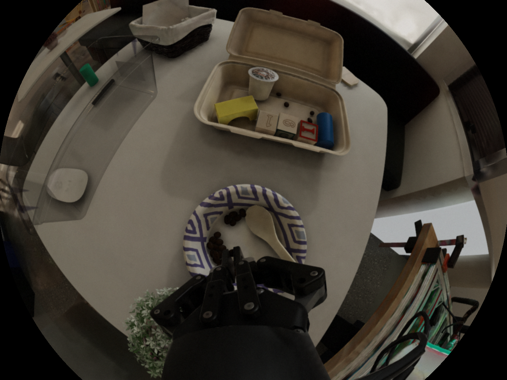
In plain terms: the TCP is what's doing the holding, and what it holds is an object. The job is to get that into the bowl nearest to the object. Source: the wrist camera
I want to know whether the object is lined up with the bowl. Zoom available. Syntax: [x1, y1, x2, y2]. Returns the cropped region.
[130, 160, 350, 380]
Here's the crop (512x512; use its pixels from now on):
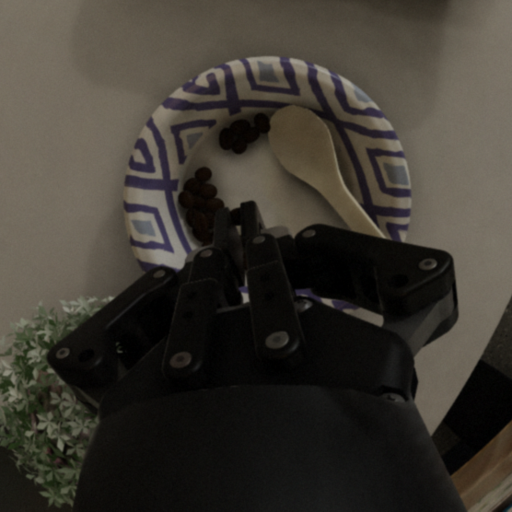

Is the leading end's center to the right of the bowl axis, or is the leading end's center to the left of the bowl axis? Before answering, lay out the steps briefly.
Leading end at (239, 214), bowl at (273, 203)
Gap along the axis ≈ 7.2 mm
Pushed straight in, it lands at (238, 213)
Its miss has a component of 34.5 px to the left
Scale that way ≈ 2.03 px/mm
Offset = 34.5 / 2.03 = 17.0 mm
=> left

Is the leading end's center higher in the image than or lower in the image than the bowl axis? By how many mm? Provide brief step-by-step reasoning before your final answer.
Leading end at (239, 214), bowl at (273, 203)
Gap along the axis ≈ 7.2 mm
Pushed straight in, it lands at (238, 213)
Its miss has a component of 9.7 px toward the bottom of the picture
Scale that way ≈ 1.99 px/mm
Offset = 9.7 / 1.99 = 4.9 mm
=> lower, 4.9 mm

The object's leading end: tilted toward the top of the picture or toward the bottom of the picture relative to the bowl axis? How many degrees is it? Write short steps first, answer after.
Leading end at (239, 214)
10 mm back along its center line: (240, 223)
If it were straight, that would be at (239, 217)
The difference has a component of 6.0 px toward the bottom of the picture
At about 2.16 px/mm, that's 6.0 / 2.16 = 2.8 mm
Its tail end leans asin(2.8 / 10) = 16° that way, so its leading end points toward the top of the picture
=> up, 16°
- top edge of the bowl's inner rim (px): (273, 72)
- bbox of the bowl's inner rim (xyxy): [140, 74, 397, 326]
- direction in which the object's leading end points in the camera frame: [-0.18, -0.05, 0.98]
